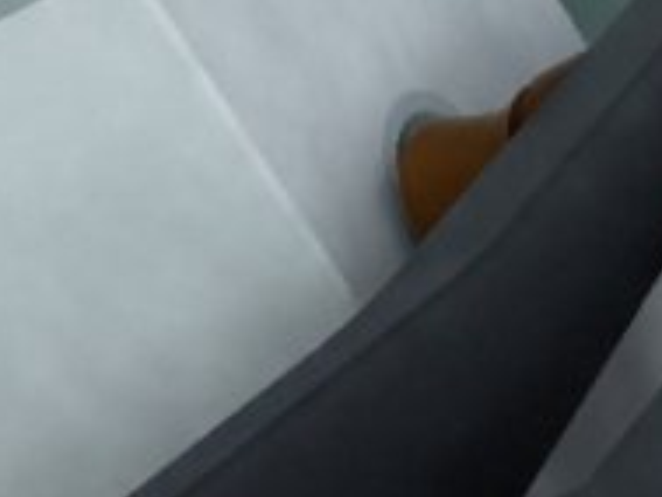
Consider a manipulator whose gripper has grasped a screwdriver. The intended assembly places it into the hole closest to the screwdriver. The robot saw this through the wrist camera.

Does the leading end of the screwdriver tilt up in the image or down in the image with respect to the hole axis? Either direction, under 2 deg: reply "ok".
ok
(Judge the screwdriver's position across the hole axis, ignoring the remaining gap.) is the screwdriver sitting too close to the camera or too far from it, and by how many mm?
too close to the camera, 8.2 mm
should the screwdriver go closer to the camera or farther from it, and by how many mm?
farther from the camera, 8.2 mm
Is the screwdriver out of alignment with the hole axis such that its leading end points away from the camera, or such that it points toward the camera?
away
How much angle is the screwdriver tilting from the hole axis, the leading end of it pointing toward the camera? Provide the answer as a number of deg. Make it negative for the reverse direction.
-12
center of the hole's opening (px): (452, 193)
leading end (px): (453, 196)
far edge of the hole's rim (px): (492, 176)
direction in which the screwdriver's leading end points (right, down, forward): [-0.73, 0.32, 0.60]
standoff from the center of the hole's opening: 4.7 mm
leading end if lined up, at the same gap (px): (512, 167)
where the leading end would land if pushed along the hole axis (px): (390, 223)
